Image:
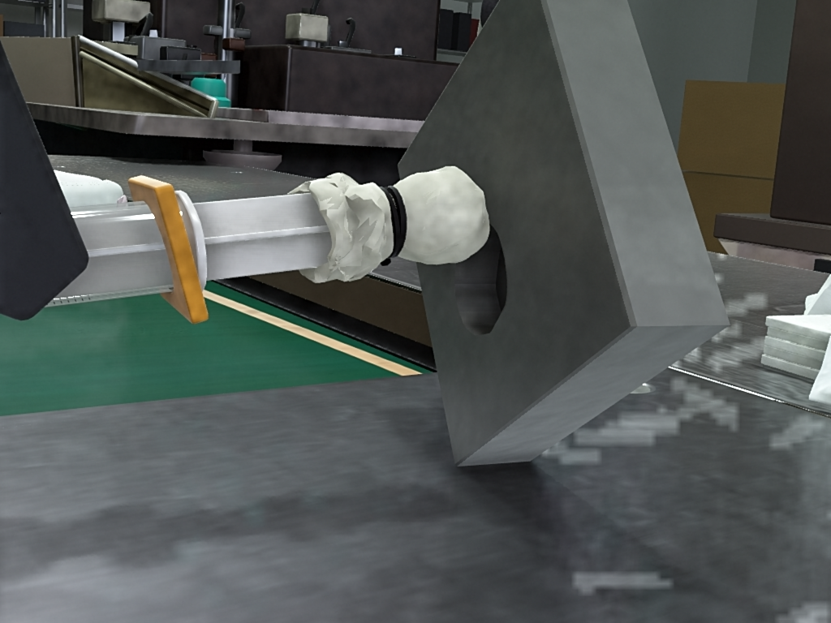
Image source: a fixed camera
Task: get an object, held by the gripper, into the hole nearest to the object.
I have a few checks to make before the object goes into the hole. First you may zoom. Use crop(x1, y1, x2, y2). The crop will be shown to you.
crop(90, 0, 600, 510)
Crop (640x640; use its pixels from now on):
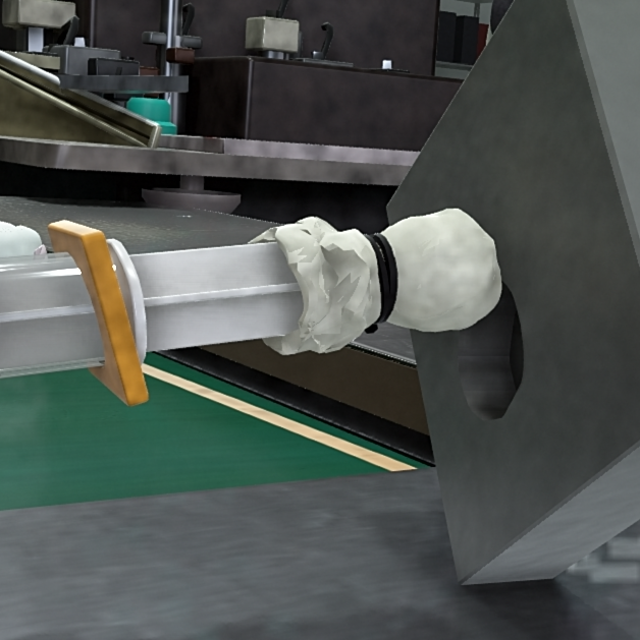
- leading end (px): x=489, y=268
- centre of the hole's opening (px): x=489, y=350
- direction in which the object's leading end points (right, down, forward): [0.90, -0.13, 0.41]
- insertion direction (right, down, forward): [0.92, -0.01, 0.39]
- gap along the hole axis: 5.4 mm
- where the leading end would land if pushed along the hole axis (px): x=519, y=269
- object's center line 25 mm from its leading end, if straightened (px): x=341, y=263
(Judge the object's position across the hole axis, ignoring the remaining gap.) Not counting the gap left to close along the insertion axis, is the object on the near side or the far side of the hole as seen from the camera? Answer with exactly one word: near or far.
near
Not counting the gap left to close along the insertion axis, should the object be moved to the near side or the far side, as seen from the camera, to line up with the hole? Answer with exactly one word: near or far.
far
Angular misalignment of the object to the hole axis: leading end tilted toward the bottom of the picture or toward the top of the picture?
up
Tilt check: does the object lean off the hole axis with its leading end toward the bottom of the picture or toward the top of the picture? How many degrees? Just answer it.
7° up
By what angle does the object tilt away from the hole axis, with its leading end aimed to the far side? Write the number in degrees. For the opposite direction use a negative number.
2
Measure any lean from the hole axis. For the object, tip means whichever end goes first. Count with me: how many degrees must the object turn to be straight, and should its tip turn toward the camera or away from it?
2 degrees, toward the camera.
